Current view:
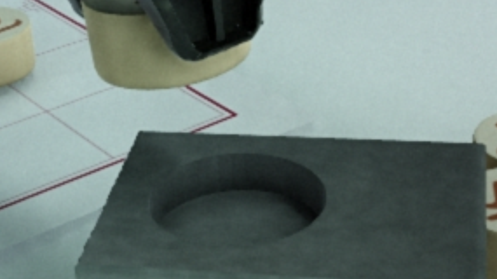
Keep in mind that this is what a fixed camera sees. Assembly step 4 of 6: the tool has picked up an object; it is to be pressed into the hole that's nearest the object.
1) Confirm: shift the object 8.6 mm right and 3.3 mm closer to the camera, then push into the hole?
No. Tilt the object's rear end 5 degrees right and 3 degrees closer to the camera, pivoting on its lower end. Then make that move, and guide it straight in.
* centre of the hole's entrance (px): (236, 197)
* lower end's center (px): (173, 59)
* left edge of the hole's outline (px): (147, 203)
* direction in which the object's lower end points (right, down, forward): [0.15, 0.87, 0.48]
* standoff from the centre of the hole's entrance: 23.9 mm
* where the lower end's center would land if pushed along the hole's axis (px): (184, 190)
